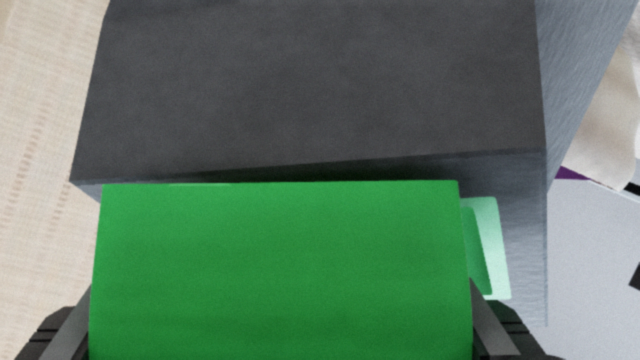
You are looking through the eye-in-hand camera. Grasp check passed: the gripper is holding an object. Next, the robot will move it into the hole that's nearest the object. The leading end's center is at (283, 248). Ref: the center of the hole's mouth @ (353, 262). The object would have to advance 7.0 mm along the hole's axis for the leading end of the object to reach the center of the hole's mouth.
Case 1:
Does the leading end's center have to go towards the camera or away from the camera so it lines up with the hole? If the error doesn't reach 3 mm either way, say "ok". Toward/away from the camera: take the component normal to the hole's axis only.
Away
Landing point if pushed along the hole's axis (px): (285, 217)
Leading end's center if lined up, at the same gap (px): (352, 289)

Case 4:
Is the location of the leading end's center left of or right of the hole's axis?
Left

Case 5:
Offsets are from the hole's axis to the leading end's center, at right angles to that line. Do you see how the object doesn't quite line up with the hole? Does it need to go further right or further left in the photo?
It needs to go further right.
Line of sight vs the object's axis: 68°
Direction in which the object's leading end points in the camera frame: [-0.03, -0.89, 0.45]

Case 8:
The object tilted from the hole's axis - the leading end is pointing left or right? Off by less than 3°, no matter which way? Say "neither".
Left
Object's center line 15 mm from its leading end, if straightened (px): (277, 317)
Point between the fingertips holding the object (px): (283, 325)

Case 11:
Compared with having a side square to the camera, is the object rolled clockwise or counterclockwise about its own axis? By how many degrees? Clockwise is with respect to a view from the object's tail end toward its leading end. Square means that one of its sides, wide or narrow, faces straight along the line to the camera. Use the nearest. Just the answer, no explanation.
1° counterclockwise

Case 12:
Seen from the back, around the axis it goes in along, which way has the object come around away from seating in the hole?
Clockwise

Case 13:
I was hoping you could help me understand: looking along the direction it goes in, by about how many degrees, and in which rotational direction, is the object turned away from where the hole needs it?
17° clockwise
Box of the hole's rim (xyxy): [180, 206, 494, 300]

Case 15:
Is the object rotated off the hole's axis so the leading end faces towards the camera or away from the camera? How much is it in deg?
3° away

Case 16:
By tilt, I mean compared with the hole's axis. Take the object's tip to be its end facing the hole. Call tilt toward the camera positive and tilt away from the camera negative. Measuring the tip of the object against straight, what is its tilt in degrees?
-3°
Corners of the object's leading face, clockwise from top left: (98, 183), (458, 179), (410, 292), (158, 296)
